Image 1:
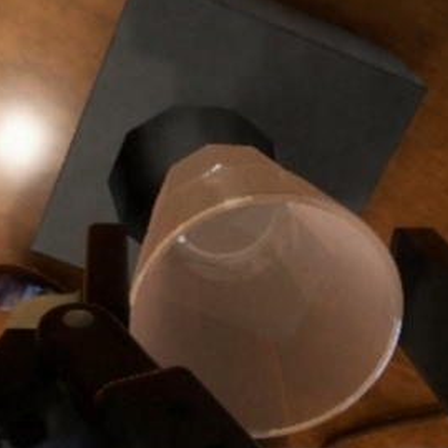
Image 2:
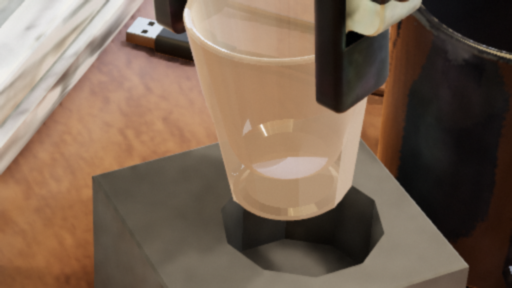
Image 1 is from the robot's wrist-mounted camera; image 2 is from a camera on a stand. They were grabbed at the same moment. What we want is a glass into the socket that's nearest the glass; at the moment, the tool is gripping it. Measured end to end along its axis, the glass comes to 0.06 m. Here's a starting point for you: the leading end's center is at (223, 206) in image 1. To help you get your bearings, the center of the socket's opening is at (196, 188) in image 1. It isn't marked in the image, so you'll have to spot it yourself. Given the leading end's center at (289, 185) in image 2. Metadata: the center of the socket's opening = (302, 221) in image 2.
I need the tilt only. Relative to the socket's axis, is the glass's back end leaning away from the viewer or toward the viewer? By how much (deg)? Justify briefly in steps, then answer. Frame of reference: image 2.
If it were straight, the glass would be seen about 50° from end-on
It's seen about 53° from end-on
Its back end leans 53 - 50 = 3° away from the viewer, so its leading end points toward the viewer
Final answer: Away, 3°
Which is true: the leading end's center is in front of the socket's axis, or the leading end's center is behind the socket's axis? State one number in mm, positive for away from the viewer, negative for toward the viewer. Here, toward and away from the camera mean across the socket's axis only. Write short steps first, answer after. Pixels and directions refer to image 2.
Image 2: leading end at (289, 185), socket at (302, 221)
Image 1: leading end at (223, 206), socket at (196, 188)
Let g be the gap along the axis, d the offset away from image 2's camera, and s the offset to the right in image 2
s ≈ -4.3 mm
In image 2 it looks 10.2 mm out along the axis: 0.76 g + 0.65 d = 10.2
In image 1 it looks 6.7 mm across the axis (right is positive): 0.58 d - 0.81 s = 6.7
Solving: g = 8.7 mm, d = 5.5 mm
Final answer: 5.5
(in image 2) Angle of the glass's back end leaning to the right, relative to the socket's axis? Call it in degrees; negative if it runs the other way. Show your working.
Leading end at (289, 185)
50 mm back along its center line: (283, 38)
If it were straight, that would be at (299, 43)
The difference has a component of 15.8 px to the left
At about 3.67 px/mm, that's 15.8 / 3.67 = 4.3 mm
Its back end leans asin(4.3 / 50) = 5° that way, so its leading end points to the right
Final answer: -5
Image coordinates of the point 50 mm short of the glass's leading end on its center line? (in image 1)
(257, 299)
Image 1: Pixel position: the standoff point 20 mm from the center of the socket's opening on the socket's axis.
(197, 218)
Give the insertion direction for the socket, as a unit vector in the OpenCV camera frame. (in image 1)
[0.04, -0.37, 0.93]
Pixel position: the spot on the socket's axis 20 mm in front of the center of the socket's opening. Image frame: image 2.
(306, 167)
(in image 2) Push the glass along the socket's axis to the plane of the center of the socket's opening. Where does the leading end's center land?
(288, 208)
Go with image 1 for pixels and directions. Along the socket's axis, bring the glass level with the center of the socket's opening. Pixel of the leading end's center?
(221, 193)
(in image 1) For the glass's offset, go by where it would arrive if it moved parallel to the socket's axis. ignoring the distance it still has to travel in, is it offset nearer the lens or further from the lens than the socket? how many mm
further from the lens, 2.2 mm
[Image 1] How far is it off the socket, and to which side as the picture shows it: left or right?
6.6 mm to the right
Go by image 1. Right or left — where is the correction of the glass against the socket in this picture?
Left
